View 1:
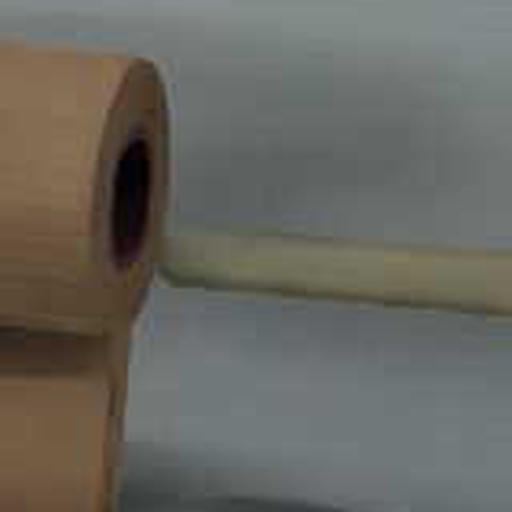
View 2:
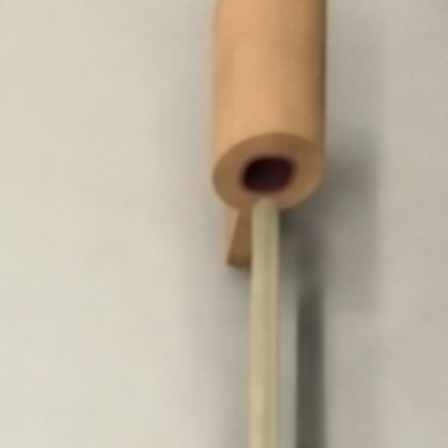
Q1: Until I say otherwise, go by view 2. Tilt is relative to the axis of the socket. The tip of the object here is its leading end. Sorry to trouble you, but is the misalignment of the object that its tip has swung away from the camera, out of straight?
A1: Yes
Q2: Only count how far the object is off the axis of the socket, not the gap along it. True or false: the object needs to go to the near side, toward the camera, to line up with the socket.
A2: True
